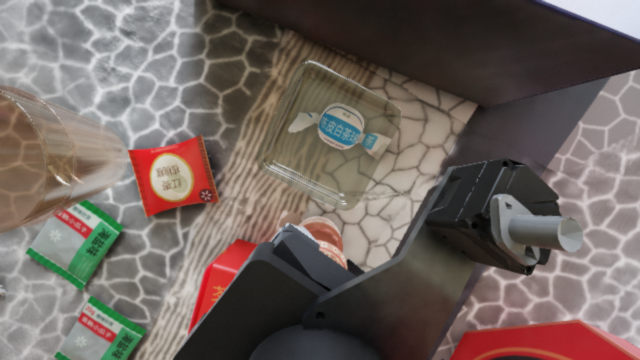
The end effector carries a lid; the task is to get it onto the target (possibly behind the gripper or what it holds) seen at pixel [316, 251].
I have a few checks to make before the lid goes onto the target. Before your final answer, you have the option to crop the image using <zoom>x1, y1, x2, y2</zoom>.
<zoom>260, 190, 390, 320</zoom>
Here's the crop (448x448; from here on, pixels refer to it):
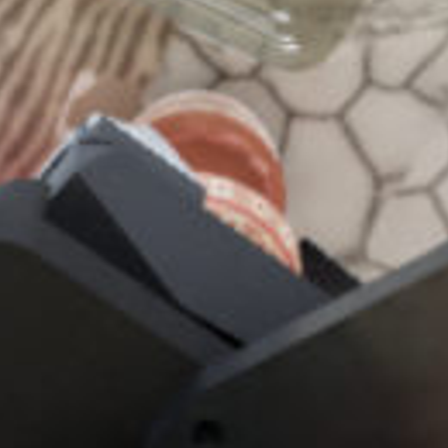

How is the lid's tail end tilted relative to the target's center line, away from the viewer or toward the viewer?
away

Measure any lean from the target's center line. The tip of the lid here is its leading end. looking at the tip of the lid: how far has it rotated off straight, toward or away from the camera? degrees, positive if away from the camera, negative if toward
-15°

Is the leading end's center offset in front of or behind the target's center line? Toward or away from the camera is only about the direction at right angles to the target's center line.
behind

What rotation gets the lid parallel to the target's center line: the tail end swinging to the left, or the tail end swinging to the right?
right

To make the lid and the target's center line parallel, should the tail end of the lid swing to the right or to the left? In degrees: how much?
6° right

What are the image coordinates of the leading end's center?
[195, 260]

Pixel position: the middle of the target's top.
[195, 210]

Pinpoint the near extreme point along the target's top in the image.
[198, 131]

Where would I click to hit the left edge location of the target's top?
[114, 206]

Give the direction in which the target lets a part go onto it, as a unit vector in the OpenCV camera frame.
[0.01, -0.12, 0.99]

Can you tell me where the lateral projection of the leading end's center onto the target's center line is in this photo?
[193, 253]

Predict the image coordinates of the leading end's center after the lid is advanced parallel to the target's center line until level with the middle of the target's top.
[197, 216]
